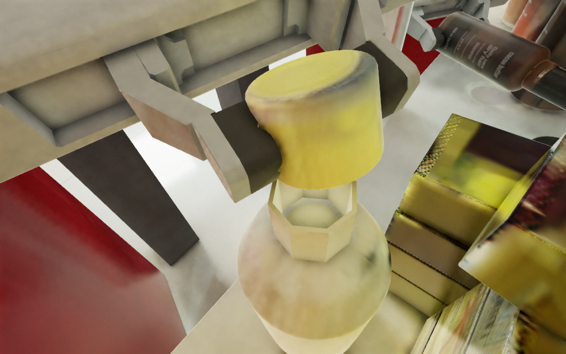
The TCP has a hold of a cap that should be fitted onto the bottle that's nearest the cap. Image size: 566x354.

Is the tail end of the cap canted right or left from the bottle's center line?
Left

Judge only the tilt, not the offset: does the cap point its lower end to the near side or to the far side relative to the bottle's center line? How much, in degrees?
13° to the near side

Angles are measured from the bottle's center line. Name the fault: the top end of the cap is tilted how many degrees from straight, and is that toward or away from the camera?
13 degrees away from the camera

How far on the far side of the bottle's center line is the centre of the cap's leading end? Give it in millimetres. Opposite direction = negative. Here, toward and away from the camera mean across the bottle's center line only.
8.5

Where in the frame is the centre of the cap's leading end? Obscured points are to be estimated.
(324, 154)

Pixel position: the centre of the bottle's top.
(312, 192)

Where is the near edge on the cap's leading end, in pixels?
(321, 192)

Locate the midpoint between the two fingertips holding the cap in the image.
(333, 144)

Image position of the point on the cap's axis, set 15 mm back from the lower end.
(315, 109)

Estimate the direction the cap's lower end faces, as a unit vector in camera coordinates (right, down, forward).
[0.26, 0.77, 0.58]

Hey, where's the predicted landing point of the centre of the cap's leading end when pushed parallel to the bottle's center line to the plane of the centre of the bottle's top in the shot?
(323, 171)

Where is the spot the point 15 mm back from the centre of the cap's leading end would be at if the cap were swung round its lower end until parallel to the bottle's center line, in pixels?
(327, 115)

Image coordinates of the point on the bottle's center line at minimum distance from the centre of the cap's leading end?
(312, 176)
